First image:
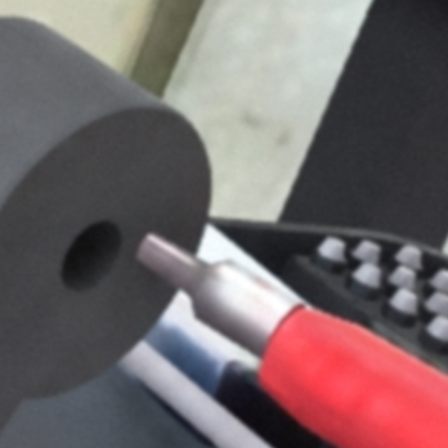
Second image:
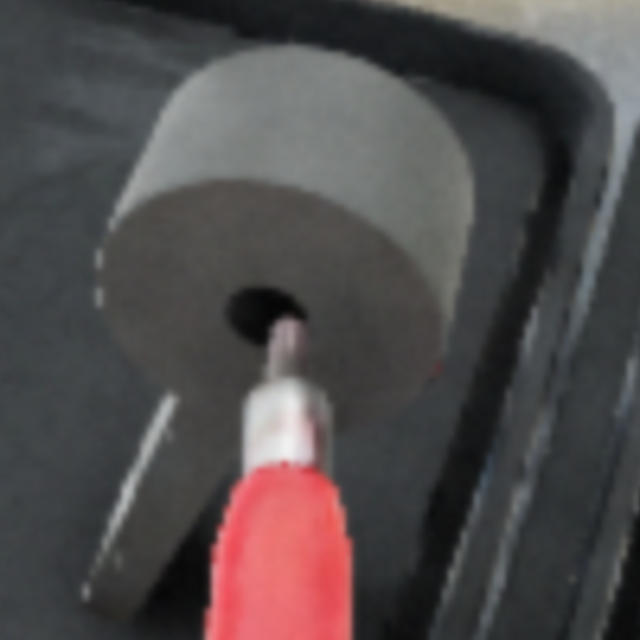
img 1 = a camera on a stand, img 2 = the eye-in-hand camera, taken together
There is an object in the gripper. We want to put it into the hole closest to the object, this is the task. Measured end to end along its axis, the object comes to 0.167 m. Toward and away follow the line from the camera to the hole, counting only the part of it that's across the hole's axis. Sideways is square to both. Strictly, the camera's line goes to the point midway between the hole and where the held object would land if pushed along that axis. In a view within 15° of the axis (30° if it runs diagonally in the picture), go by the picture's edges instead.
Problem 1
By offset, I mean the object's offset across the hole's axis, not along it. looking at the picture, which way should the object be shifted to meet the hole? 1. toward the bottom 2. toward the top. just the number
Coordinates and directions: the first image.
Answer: 1
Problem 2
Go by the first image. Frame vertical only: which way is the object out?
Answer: Toward the top
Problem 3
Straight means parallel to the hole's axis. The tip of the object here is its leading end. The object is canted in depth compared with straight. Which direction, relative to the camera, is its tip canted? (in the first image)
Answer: Toward the camera
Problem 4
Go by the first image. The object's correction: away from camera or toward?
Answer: Toward the camera.
